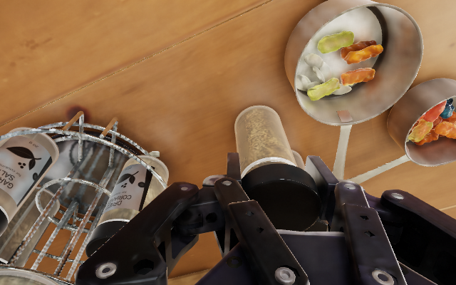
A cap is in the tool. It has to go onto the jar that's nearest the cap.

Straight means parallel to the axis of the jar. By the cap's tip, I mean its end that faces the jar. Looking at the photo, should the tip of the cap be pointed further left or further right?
It should be pointed further left.
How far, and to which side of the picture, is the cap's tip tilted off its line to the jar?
4° to the right
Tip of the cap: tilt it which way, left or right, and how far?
4° to the left
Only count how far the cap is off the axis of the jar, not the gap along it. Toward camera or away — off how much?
22.7 mm toward the camera.
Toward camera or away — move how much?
22.7 mm away from the camera.
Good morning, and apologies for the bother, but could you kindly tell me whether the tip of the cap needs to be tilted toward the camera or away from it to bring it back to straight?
Toward
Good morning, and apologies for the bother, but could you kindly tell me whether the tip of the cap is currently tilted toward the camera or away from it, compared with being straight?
Away
